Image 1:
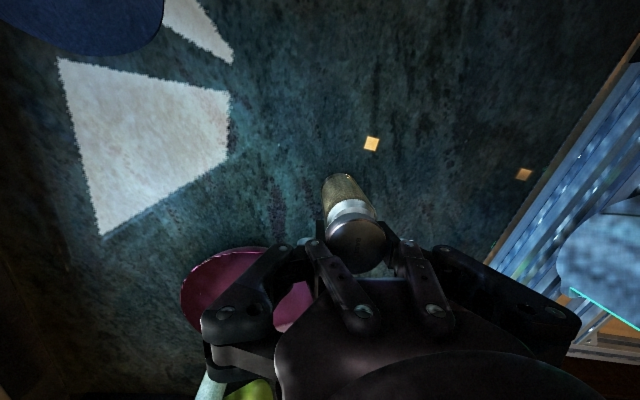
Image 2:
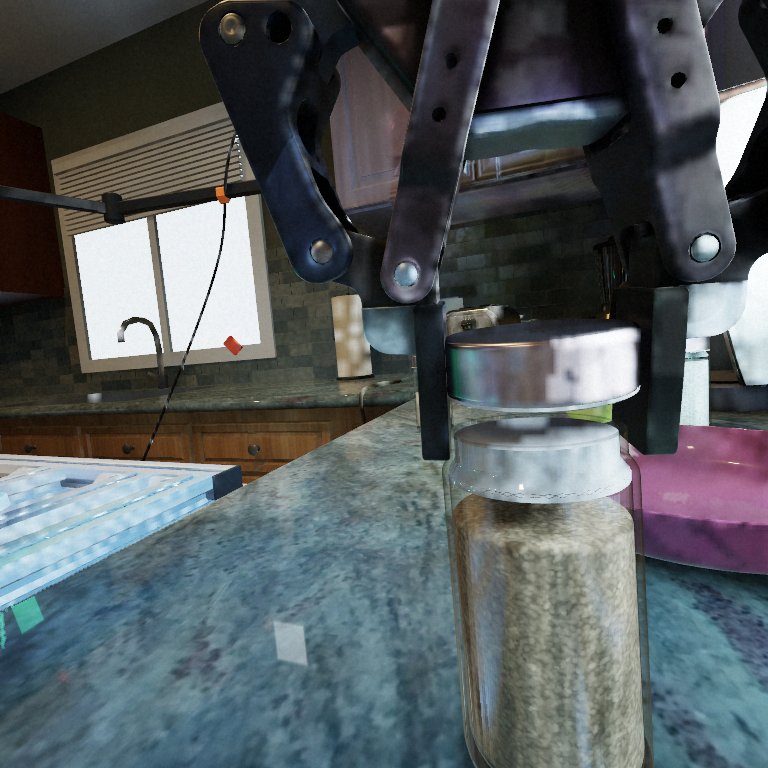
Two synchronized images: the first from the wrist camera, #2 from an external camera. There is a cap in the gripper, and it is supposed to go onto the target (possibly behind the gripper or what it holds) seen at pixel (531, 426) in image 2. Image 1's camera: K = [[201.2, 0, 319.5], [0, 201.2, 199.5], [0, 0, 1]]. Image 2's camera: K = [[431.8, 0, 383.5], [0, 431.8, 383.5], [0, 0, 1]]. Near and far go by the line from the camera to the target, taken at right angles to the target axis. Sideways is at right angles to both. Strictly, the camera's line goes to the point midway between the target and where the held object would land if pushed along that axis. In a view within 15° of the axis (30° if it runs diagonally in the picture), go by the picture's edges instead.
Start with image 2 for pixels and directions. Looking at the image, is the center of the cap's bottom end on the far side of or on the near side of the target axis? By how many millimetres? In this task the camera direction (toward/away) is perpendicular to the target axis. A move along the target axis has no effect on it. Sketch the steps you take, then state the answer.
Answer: Image 2: leading end at (535, 388), target at (531, 426)
Image 1: leading end at (352, 239), target at (353, 227)
Let g be the gap along the axis, d the offset away from image 2's camera, and s the offset to the right in image 2
s ≈ 1.4 mm
In image 2 it looks 9.4 mm out along the axis: 0.98 g + 0.2 d = 9.4
In image 1 it looks 7.8 mm out along the axis: 0.56 g + 0.7 d - 0.45 s = 7.8
Solving: g = 8.5 mm, d = 5.2 mm
So: Far side, 5.2 mm
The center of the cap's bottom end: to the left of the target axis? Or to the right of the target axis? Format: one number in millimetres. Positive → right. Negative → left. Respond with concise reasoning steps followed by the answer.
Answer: Leading end at (535, 388), target at (531, 426)
Gap along the axis ≈ 8.5 mm
Pushed straight on, it lands at (537, 422)
Its miss has a component of 6.3 px right
Scale that way ≈ 4.36 px/mm
Offset = 6.3 / 4.36 = 1.4 mm
So: +1.4
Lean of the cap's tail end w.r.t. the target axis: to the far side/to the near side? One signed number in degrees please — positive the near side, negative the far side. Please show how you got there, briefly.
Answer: If it were straight, the cap would be seen about 83° from end-on
It's seen about 77° from end-on
Its tail end leans 83 - 77 = 6° to the near side, so its leading end points to the far side
So: +6
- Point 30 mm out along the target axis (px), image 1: (362, 252)
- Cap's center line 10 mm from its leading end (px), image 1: (355, 246)
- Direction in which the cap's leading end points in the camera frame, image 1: [-0.07, -0.30, 0.95]
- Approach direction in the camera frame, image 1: [-0.05, -0.40, 0.91]
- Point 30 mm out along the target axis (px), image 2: (524, 299)
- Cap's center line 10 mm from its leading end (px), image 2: (533, 348)
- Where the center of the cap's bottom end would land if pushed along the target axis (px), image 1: (350, 233)
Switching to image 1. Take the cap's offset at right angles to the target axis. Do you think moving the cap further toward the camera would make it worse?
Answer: No
